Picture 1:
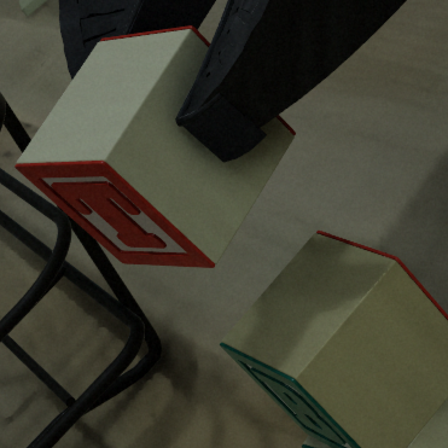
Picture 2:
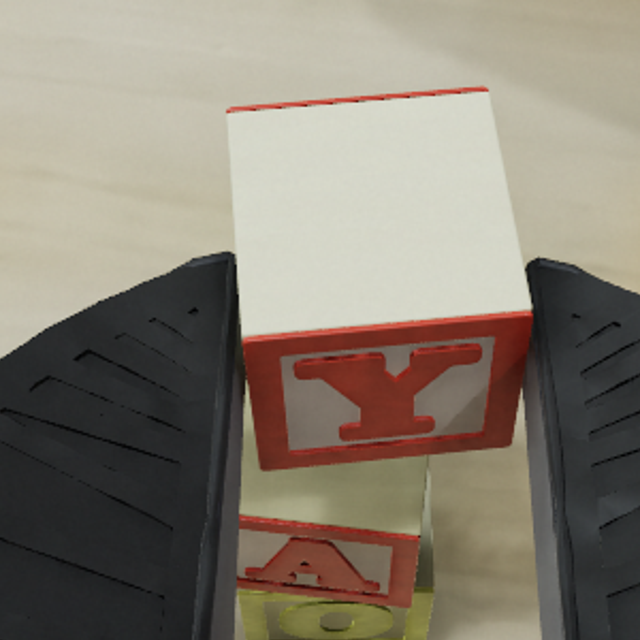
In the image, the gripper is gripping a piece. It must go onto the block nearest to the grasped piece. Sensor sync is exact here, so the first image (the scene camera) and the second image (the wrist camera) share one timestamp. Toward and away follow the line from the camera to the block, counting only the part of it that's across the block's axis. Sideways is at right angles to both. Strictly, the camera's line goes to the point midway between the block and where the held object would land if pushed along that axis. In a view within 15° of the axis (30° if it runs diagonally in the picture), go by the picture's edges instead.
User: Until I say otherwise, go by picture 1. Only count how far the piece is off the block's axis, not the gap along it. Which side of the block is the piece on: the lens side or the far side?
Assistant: the far side
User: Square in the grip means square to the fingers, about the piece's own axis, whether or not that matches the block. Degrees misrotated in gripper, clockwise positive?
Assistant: -6°
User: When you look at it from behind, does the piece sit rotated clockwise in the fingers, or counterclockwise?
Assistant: counterclockwise
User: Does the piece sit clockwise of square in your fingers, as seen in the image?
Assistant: No
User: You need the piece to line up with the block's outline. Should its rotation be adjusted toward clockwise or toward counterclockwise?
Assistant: It should be adjusted toward clockwise.
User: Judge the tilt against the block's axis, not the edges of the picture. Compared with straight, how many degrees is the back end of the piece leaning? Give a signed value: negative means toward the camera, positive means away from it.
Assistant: -2°
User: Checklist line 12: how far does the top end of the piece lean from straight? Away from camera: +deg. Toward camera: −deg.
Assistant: -2°
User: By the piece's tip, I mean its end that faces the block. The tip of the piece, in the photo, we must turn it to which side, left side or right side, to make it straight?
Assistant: left
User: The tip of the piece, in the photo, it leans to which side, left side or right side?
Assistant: right
